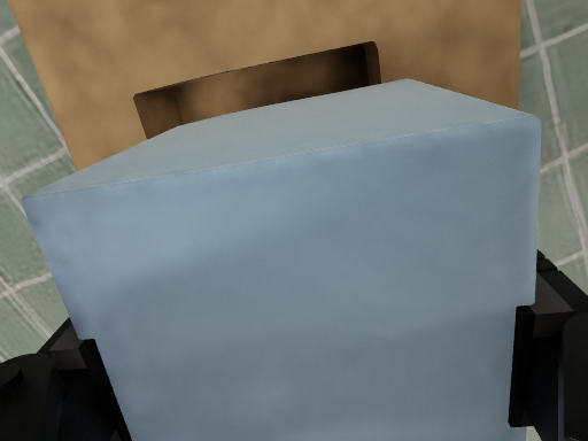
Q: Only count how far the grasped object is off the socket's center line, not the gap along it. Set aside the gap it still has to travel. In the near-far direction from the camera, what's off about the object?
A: It's too far from the camera.
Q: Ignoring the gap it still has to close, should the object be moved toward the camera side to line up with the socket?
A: Yes
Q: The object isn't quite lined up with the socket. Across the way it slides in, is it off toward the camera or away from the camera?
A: away
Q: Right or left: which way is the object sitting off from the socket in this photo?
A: right
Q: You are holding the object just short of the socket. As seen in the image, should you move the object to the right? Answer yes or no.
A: No
